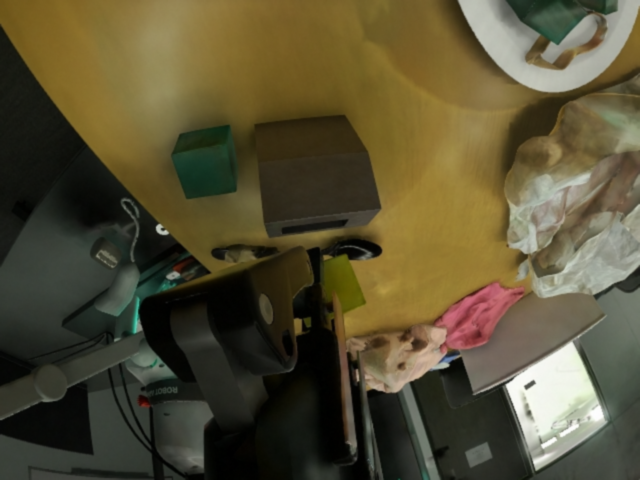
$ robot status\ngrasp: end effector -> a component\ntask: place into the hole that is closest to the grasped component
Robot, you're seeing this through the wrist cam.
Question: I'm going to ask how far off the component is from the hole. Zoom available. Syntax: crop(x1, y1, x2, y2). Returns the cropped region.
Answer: crop(230, 190, 370, 330)
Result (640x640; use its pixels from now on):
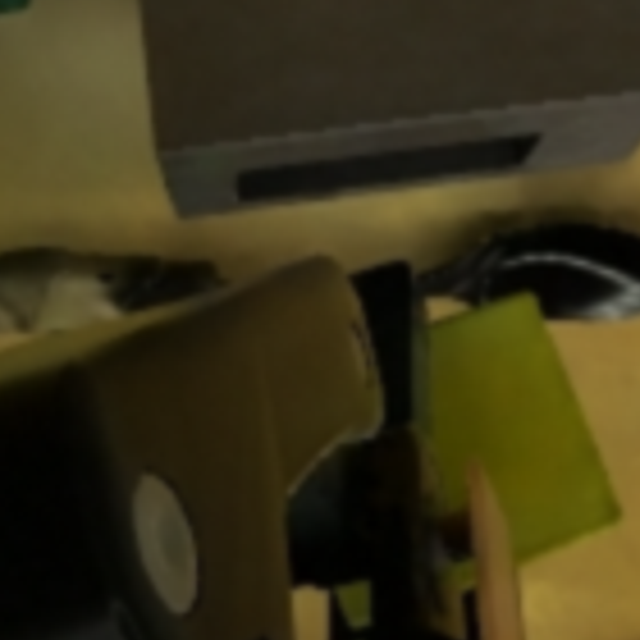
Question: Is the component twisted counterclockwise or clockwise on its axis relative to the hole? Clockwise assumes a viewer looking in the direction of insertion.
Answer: counterclockwise
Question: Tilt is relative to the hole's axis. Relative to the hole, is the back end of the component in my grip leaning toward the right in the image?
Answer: Yes
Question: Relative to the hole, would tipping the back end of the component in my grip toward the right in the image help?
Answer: No
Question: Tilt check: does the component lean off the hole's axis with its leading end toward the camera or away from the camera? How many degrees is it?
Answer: 0°
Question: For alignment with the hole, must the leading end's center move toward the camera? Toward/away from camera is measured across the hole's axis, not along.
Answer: yes
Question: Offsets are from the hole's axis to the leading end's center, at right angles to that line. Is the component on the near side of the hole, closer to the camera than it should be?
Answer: No
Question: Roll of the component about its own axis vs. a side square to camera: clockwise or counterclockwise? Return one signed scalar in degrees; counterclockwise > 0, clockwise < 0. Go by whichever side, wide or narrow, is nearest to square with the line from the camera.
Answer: +3
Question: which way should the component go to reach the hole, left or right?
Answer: right
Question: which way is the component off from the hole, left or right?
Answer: left
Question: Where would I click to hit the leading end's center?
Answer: (396, 338)
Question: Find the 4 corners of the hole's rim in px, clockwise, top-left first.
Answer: (231, 172), (544, 132), (523, 165), (236, 203)
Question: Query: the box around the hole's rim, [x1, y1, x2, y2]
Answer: [231, 132, 544, 203]
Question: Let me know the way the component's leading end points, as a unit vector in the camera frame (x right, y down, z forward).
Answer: [-0.35, -0.91, 0.19]
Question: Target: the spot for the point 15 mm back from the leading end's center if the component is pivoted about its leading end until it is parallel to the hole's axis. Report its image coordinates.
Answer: (417, 469)
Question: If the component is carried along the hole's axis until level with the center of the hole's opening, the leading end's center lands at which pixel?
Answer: (371, 178)
